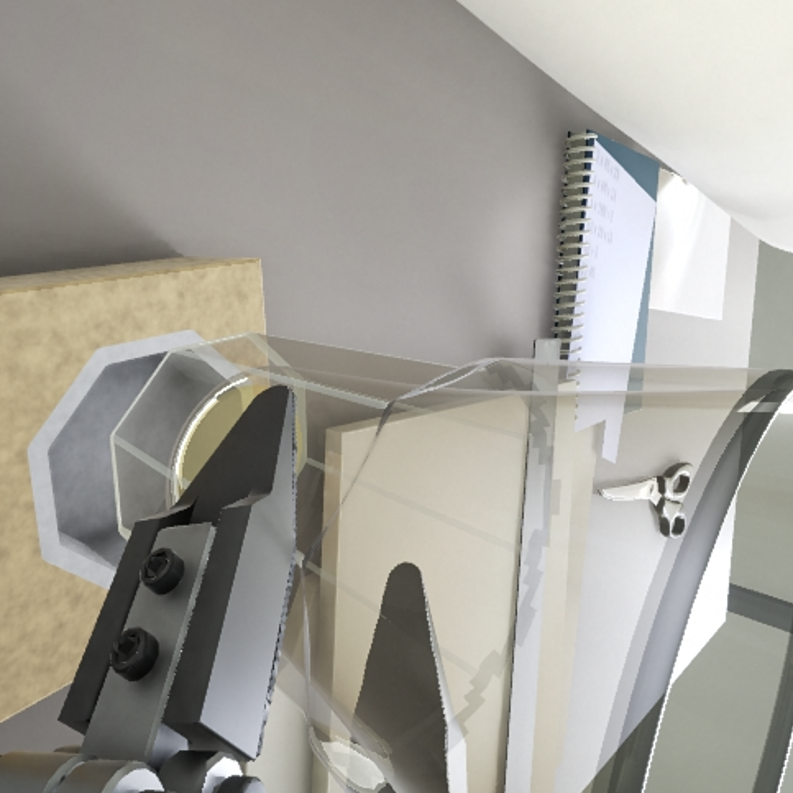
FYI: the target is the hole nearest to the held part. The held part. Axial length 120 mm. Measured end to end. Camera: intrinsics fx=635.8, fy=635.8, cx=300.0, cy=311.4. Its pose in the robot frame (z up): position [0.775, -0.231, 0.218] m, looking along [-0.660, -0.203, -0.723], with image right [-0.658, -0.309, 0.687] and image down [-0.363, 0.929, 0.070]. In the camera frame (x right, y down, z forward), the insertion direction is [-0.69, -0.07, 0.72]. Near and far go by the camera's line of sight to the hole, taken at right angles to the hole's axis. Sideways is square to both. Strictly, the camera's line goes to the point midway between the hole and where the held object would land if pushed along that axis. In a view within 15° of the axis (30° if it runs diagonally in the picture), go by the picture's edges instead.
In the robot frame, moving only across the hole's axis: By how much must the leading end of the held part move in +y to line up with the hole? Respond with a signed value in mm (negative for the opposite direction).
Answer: 9.3
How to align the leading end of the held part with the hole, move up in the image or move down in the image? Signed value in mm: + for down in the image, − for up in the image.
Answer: 9.1
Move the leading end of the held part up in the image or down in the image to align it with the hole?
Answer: Down
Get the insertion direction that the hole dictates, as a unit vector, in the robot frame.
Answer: [0.00, 0.00, -1.00]
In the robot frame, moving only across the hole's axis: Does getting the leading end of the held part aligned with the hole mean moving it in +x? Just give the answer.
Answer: No
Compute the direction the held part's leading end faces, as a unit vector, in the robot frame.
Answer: [0.00, -0.06, -1.00]
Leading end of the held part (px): [216, 447]
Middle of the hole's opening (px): [159, 460]
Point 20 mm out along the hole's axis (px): [198, 478]
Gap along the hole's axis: 24.5 mm
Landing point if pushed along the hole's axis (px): [166, 428]
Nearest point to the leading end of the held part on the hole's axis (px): [208, 482]
